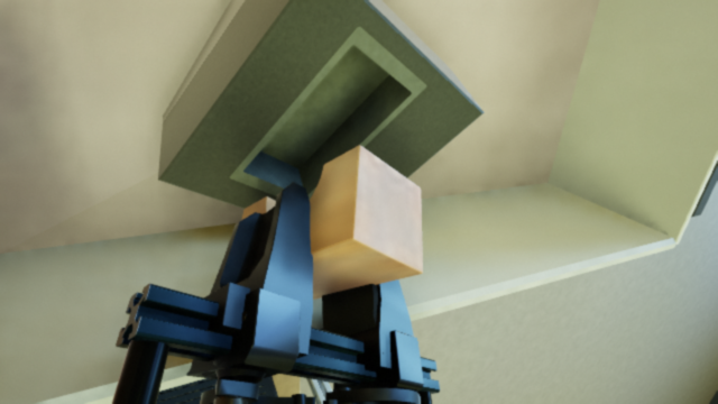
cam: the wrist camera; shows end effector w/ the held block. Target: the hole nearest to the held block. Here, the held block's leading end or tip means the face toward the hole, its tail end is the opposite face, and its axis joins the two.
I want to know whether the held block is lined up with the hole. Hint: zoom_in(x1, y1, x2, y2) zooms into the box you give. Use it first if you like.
zoom_in(180, 0, 560, 380)
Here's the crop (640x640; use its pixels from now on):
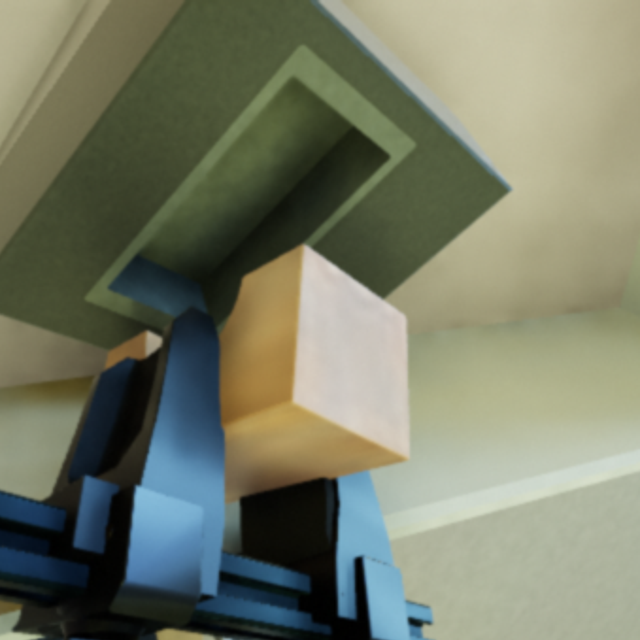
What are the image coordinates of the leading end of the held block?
[246, 334]
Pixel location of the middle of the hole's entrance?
[245, 224]
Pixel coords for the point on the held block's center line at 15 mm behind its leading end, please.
[239, 399]
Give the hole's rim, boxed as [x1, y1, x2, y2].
[106, 74, 391, 331]
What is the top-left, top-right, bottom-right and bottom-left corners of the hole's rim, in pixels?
[292, 74], [391, 156], [212, 331], [106, 288]
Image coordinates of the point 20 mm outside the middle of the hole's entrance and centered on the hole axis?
[266, 287]
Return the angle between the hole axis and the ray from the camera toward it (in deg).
41
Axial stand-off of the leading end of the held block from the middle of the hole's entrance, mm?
21.8 mm
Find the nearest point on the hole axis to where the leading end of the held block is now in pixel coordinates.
[268, 293]
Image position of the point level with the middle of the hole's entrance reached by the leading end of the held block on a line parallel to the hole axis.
[226, 264]
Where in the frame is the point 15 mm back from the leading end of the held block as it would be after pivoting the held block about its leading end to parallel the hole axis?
[263, 391]
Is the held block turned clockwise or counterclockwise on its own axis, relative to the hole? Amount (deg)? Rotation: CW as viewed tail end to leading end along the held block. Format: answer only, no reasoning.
1° clockwise
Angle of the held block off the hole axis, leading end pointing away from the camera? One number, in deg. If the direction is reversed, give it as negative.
-7
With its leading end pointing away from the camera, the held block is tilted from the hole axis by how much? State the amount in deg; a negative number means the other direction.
-7
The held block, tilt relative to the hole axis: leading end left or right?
Right
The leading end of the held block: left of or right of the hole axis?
Left
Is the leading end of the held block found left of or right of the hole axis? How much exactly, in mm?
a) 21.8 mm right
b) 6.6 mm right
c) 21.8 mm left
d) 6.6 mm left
d
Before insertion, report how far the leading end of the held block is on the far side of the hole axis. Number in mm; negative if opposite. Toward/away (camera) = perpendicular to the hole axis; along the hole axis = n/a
9.8
